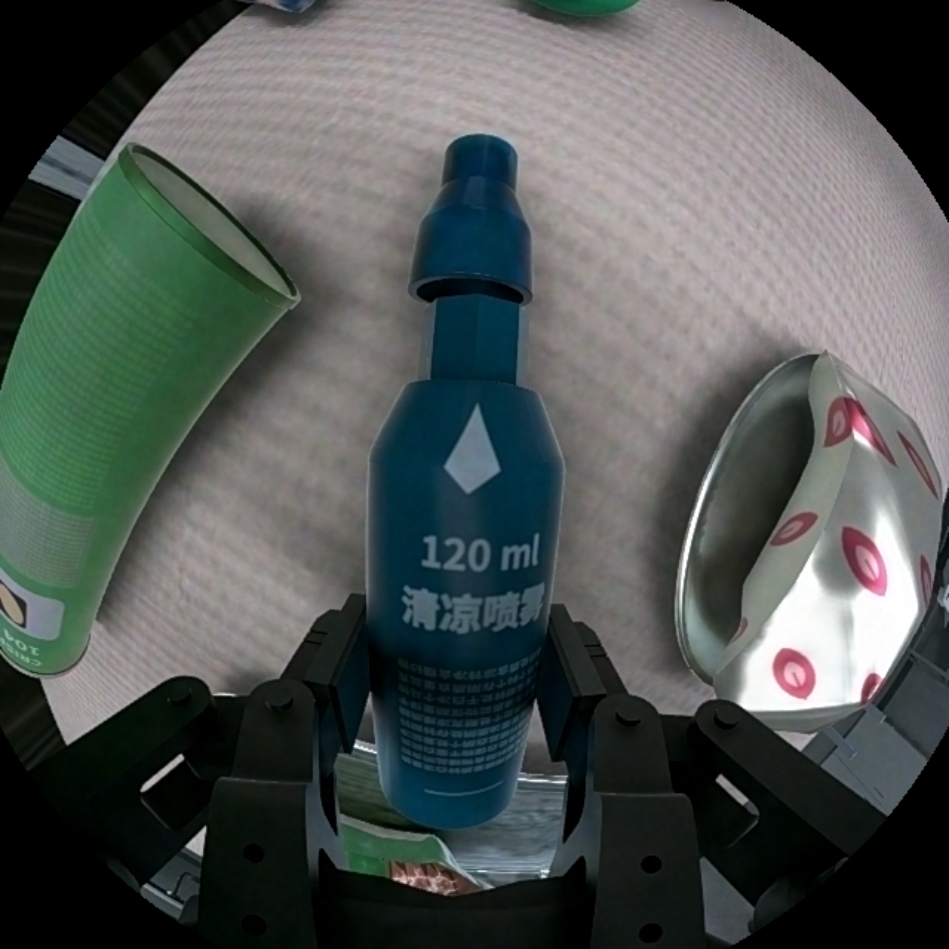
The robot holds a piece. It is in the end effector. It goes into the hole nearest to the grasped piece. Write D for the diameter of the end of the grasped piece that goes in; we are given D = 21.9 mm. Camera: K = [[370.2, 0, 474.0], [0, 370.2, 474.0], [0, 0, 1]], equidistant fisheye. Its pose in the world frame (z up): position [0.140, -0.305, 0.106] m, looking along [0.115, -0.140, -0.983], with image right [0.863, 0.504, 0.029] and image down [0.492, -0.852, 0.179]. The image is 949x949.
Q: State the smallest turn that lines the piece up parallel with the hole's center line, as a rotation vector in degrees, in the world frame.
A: [5, 3, 0]

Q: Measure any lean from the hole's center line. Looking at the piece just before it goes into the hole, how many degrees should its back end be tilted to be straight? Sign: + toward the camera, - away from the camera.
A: -6°

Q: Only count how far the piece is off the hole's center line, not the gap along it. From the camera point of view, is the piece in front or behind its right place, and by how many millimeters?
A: In front, 3 mm

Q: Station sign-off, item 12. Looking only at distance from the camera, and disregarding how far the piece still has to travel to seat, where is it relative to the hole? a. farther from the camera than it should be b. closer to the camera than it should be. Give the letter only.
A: b

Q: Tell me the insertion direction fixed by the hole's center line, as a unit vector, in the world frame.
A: [-0.44, 0.90, 0.00]
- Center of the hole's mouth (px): [469, 296]
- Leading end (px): [476, 314]
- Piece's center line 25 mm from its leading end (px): [469, 424]
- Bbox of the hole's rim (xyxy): [416, 277, 523, 310]
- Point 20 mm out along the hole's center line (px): [463, 379]
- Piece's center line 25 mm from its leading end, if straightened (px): [469, 424]
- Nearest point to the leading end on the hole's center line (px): [468, 316]
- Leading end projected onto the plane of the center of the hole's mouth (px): [478, 293]
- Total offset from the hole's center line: 3 mm
